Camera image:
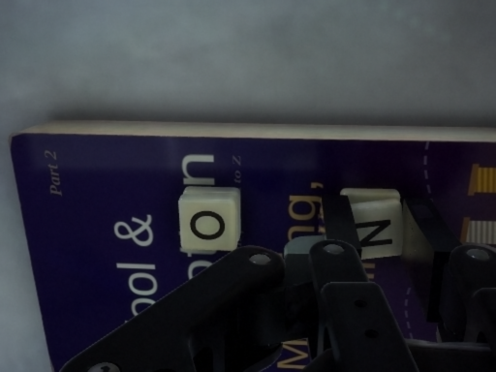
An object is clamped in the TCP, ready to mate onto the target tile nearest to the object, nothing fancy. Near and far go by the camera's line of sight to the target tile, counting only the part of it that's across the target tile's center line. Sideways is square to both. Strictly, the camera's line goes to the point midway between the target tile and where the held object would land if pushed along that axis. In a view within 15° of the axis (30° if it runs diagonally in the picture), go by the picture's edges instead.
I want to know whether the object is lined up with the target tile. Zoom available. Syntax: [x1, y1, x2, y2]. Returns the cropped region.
[320, 160, 450, 290]
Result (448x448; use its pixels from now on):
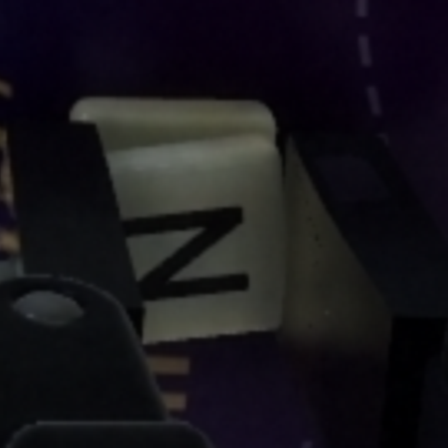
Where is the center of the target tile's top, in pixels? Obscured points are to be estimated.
[169, 207]
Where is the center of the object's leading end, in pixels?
[179, 232]
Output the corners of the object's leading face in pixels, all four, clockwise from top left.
[68, 155], [274, 129], [287, 308], [90, 330]
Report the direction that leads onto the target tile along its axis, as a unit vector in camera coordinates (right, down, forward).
[0.07, -0.37, 0.93]
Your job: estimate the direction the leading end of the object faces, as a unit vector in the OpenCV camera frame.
[0.09, -0.38, 0.92]
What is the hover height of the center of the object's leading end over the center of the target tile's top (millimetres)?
1.0
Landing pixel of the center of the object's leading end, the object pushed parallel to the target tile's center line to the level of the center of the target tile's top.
[178, 228]
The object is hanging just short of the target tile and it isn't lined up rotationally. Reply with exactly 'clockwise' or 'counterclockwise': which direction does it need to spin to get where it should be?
clockwise
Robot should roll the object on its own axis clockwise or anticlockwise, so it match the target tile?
clockwise
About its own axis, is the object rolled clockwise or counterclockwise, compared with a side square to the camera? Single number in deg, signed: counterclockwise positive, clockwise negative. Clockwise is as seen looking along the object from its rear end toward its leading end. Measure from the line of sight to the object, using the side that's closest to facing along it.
-10
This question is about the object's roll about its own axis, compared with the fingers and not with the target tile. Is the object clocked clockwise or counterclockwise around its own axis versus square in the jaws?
counterclockwise
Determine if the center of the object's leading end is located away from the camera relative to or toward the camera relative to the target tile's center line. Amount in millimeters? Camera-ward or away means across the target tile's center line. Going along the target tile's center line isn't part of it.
2.4 mm away
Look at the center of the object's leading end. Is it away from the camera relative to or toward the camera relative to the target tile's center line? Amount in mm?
2.4 mm away
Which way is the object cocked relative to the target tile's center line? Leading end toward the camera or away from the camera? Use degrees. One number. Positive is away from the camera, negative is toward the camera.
0
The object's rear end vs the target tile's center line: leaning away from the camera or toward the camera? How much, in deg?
0 degrees
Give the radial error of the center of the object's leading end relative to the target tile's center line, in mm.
2.4
